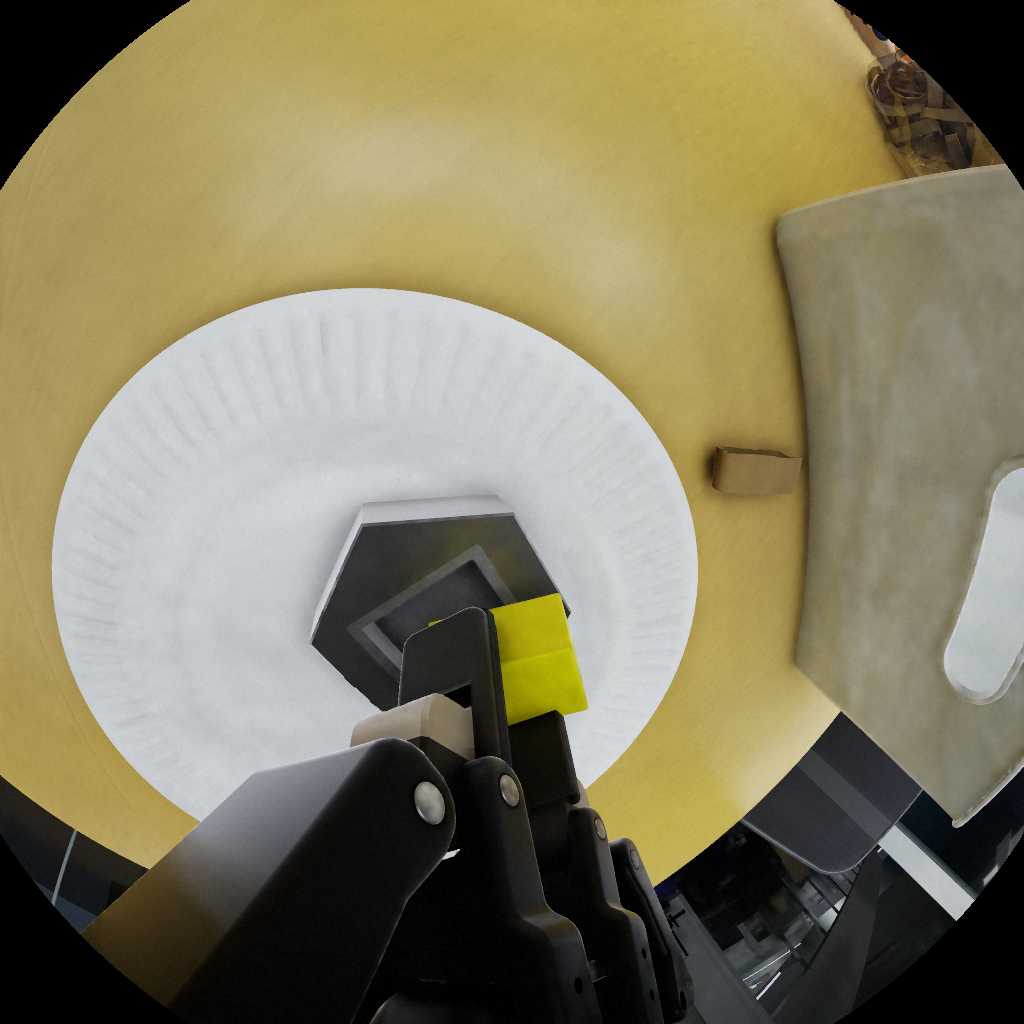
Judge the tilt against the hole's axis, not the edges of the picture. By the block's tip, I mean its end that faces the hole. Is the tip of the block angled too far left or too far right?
Too far right
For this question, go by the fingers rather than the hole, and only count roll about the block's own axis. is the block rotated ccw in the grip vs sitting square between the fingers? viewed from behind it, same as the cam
no
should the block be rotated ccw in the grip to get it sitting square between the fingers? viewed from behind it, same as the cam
yes
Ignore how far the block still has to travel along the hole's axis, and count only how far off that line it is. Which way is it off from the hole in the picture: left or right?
Right
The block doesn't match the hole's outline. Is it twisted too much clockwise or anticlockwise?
clockwise
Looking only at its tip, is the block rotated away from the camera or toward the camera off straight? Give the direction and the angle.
Toward the camera, 9°
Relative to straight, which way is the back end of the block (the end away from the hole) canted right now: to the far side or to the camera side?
Far side
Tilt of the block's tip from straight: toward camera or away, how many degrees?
Toward, 9°
